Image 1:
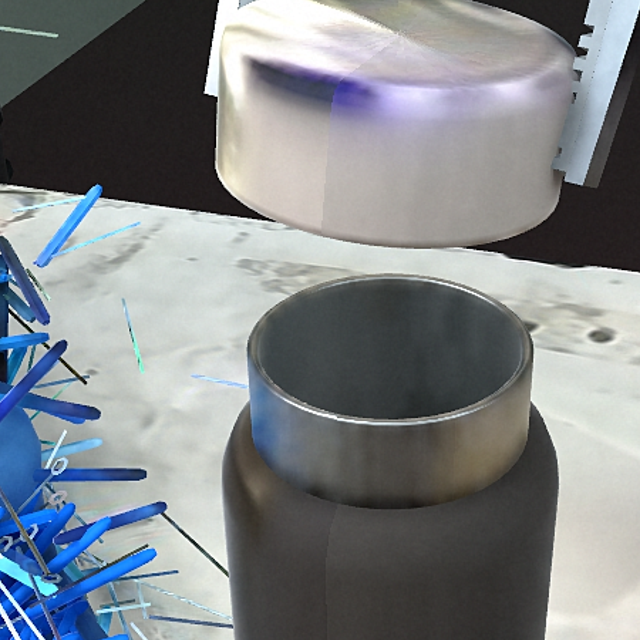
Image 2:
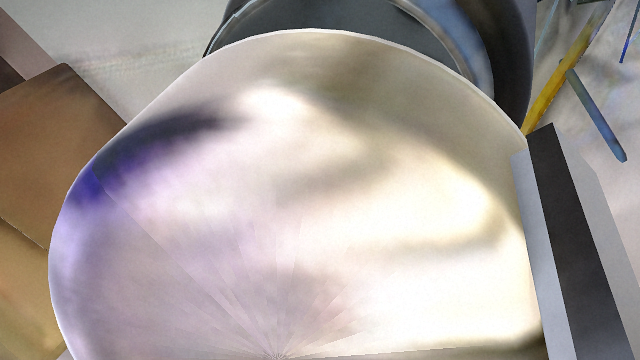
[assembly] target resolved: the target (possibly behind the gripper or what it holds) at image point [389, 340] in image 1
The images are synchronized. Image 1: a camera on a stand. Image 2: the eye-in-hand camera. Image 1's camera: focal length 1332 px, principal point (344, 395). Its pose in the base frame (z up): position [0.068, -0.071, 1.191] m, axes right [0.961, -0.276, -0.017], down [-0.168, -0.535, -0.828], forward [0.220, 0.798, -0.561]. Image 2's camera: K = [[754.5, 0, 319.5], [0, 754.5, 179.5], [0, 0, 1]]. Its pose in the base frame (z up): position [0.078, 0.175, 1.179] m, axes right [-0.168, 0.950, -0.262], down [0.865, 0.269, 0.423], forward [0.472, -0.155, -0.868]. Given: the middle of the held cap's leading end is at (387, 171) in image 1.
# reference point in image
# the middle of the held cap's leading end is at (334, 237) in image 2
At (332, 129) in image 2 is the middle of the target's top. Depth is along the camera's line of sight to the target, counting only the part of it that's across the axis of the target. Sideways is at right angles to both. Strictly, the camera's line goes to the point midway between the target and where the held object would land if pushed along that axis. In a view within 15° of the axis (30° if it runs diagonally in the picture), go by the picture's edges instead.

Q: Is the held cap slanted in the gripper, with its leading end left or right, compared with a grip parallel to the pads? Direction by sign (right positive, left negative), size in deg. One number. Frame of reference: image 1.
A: -1
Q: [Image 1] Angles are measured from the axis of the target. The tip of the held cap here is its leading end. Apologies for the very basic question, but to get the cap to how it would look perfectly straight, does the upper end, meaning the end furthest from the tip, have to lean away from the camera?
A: No
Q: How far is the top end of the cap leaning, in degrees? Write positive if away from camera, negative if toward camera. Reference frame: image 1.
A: +2°
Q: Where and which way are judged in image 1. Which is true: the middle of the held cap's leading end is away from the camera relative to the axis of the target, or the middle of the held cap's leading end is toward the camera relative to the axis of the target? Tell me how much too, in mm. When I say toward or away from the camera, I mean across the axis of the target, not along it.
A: 10 mm away
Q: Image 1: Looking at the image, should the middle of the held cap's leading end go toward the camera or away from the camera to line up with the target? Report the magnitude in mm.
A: 10 mm toward
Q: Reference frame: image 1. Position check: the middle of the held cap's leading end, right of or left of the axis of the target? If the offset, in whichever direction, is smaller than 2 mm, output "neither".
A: neither
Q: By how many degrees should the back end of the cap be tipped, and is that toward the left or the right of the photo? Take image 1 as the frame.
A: 6°, toward the left.
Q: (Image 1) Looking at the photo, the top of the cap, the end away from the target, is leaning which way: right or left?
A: right
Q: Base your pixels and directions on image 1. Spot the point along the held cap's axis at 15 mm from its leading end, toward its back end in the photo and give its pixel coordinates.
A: (395, 98)
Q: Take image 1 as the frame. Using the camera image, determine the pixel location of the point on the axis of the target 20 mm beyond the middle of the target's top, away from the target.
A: (390, 254)
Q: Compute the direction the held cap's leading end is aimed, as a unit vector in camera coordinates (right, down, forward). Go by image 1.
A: [-0.08, 0.84, 0.54]
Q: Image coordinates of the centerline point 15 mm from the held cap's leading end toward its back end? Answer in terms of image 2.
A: (306, 297)
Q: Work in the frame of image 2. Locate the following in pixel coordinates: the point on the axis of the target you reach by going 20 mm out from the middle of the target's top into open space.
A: (304, 171)
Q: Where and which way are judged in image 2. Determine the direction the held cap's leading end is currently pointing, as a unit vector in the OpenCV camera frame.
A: [0.28, -0.51, 0.82]
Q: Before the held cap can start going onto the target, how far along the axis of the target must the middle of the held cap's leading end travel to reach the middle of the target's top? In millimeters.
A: 34 mm
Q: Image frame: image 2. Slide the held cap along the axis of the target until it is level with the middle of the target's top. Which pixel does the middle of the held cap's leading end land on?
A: (376, 153)
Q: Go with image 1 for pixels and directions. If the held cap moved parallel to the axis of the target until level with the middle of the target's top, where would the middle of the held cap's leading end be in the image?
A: (387, 316)
